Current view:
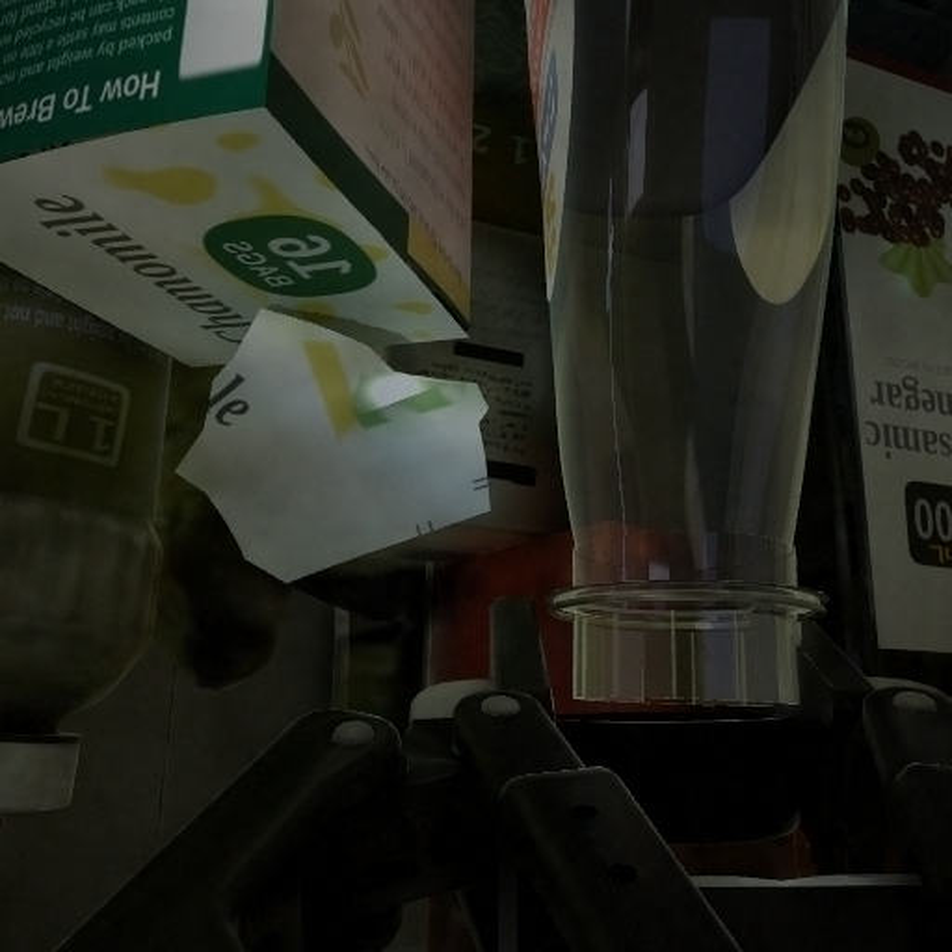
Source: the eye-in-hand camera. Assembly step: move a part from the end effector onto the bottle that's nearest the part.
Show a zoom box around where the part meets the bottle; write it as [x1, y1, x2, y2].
[450, 522, 880, 952]
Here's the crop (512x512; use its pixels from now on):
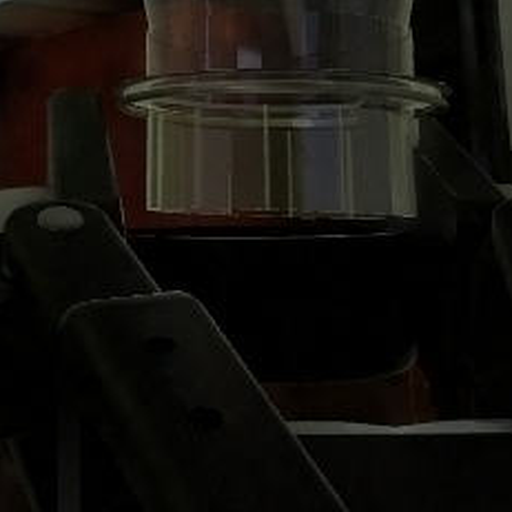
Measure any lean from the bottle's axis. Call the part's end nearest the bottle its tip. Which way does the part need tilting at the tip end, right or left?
Right
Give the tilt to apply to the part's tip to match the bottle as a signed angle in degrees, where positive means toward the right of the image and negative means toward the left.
+1.8°
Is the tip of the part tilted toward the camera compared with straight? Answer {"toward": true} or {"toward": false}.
{"toward": true}
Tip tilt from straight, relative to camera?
3.0° toward the camera.
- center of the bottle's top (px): [279, 213]
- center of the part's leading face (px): [248, 230]
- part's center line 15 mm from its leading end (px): [253, 351]
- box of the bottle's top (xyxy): [147, 208, 419, 219]
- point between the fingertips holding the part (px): [221, 145]
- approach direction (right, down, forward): [0.03, -0.97, 0.25]
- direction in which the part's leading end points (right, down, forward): [-0.01, -0.98, 0.20]
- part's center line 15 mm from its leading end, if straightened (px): [249, 351]
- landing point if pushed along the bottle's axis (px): [247, 212]
